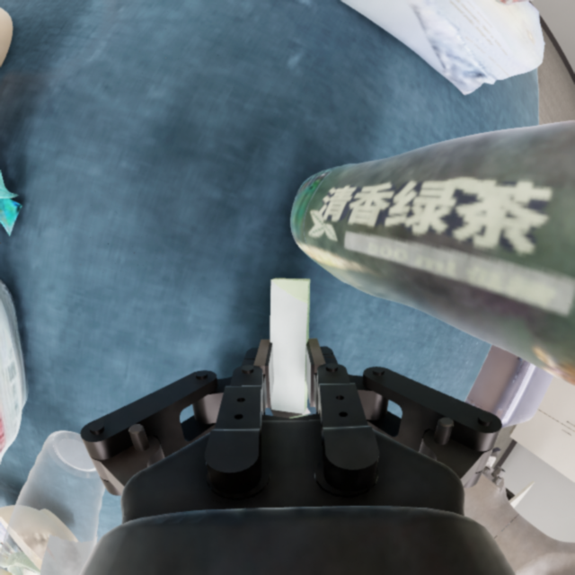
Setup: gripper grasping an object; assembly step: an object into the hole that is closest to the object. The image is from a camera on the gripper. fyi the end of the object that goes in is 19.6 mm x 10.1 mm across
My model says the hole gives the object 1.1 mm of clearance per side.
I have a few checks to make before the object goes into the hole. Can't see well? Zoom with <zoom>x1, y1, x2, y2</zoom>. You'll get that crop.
<zoom>210, 300, 380, 470</zoom>
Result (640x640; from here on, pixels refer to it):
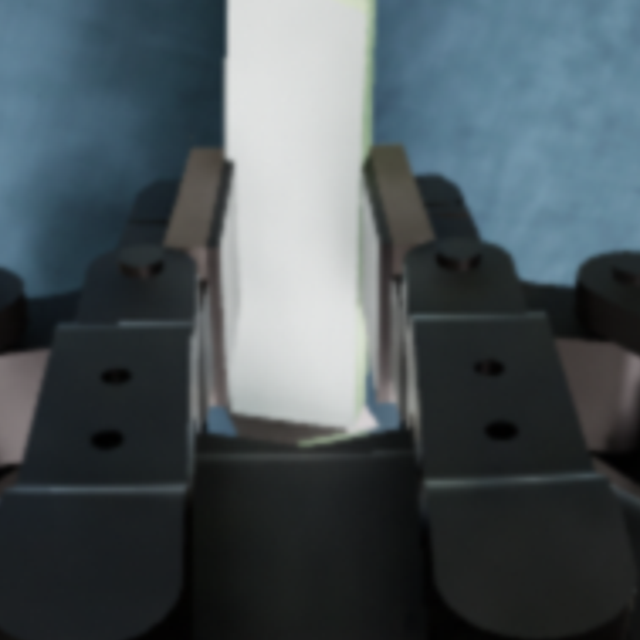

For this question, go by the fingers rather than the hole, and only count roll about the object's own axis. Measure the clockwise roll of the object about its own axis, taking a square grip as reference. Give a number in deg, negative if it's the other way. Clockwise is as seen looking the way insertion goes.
+15

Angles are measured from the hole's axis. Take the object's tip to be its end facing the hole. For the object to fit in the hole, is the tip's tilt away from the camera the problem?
No

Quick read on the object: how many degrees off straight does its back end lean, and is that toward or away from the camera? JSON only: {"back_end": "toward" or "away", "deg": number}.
{"back_end": "away", "deg": 7}

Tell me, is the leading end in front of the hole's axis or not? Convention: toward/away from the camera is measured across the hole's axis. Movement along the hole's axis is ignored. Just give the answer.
Yes

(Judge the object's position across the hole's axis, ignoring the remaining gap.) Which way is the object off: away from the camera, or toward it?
toward

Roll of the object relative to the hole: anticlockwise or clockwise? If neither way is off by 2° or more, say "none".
Clockwise

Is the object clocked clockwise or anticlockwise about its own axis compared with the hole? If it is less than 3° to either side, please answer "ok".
Clockwise

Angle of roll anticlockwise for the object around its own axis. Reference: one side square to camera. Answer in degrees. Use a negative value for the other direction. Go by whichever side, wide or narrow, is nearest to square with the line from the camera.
-14
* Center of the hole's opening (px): (300, 416)
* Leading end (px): (299, 408)
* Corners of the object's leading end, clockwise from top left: (248, 385), (367, 401), (354, 432), (229, 414)
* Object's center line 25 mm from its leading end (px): (301, 262)
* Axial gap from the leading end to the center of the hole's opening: 3.5 mm
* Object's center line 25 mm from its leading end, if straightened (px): (302, 272)
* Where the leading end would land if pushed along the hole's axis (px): (298, 425)
